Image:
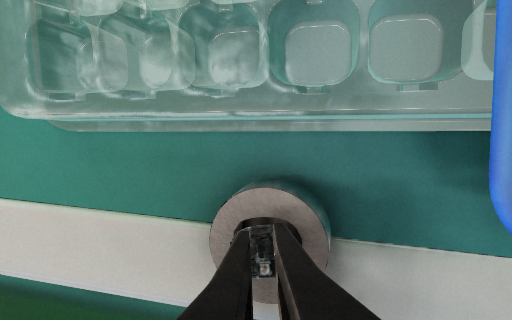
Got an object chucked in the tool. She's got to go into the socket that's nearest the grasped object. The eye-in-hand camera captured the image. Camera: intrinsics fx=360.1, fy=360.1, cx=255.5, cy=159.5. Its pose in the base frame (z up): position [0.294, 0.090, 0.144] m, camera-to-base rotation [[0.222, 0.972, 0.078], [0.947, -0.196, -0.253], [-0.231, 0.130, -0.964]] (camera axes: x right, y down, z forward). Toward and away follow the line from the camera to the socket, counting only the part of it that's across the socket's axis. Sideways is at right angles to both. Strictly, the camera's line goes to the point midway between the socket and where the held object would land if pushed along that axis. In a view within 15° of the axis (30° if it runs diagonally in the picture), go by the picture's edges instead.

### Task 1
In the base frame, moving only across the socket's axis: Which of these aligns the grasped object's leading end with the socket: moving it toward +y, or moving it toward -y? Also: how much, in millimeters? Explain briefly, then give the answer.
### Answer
Move to the right ≈ 0.3 mm, along [0.65, 0.76, 0.00]
Move further from the camera ≈ -0.4 mm, along [0.76, -0.65, 0.00]
y: 0.3 × 0.76 + -0.4 × -0.65 = 0.5 mm
=> 0.5 mm +y
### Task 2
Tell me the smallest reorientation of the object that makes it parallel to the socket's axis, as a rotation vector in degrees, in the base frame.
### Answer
[12, -10, 0]
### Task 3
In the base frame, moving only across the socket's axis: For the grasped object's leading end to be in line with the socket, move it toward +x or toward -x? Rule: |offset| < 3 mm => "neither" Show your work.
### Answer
Move to the right ≈ 0.3 mm, along [0.65, 0.76, 0.00]
Move further from the camera ≈ -0.4 mm, along [0.76, -0.65, 0.00]
x: 0.3 × 0.65 + -0.4 × 0.76 = -0.1 mm
=> neither
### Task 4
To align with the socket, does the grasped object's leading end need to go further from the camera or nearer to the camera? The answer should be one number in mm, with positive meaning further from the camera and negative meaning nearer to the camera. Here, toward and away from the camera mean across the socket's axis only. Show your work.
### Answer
Leading end at x=263, y=251, socket at x=266, y=246
Gap along the axis ≈ 4.1 mm
Pushed straight in, it lands at x=265, y=247
Its miss has a component of 1.0 px further from the camera
Scale that way ≈ 2.5 px/mm
Offset = 1.0 / 2.5 = 0.4 mm
=> -0.4
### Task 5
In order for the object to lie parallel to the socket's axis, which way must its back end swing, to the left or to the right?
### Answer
Left
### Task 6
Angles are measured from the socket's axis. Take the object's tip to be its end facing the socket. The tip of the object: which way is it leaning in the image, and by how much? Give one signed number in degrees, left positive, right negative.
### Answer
16°
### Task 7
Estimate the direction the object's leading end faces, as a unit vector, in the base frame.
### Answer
[-0.17, -0.21, -0.96]
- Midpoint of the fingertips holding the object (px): x=261, y=242
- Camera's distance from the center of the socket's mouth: 13.8 cm
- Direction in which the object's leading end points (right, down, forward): [-0.02, -0.25, 0.97]
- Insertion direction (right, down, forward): [0.23, -0.13, 0.96]
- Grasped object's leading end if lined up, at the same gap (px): x=264, y=251
